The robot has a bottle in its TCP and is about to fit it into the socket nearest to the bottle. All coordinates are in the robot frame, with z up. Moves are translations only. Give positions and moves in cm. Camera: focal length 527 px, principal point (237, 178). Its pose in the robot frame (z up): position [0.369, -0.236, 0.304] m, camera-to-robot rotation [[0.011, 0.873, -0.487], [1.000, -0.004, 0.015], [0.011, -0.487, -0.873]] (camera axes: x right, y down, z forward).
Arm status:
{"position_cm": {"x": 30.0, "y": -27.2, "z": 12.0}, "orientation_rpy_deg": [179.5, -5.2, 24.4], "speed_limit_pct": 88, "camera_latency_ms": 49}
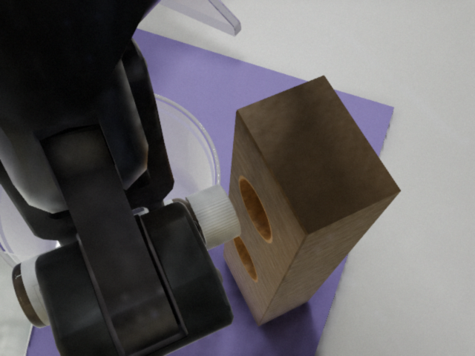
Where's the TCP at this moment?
{"x": 30.0, "y": -27.2, "z": 12.0}

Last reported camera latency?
49 ms
